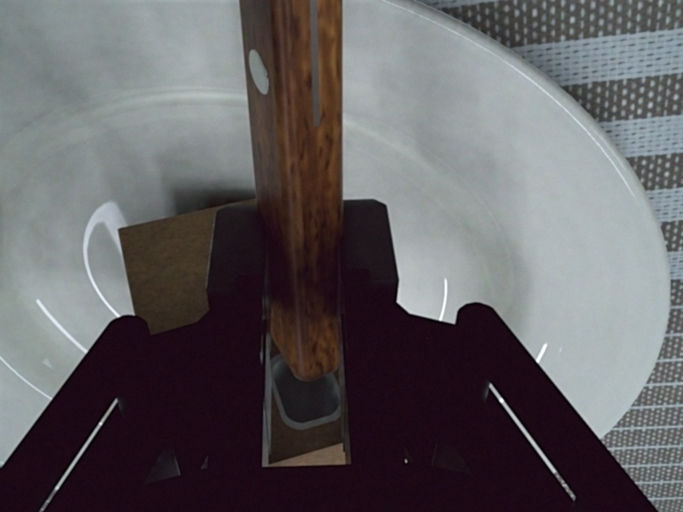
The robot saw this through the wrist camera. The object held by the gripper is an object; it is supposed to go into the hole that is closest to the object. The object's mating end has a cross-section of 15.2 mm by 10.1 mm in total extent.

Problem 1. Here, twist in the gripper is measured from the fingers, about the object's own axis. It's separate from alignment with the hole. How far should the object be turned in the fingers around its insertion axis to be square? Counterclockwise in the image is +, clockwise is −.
-25°

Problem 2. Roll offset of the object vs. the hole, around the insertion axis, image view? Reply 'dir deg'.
ccw 10

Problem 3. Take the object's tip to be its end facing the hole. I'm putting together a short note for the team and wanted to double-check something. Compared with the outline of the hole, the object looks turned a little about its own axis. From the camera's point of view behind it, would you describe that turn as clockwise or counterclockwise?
Counterclockwise

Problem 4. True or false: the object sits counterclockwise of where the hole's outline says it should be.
True.

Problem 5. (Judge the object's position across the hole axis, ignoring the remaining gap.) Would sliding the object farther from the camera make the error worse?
No

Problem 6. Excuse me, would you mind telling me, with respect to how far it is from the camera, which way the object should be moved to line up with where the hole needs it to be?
Farther from the camera
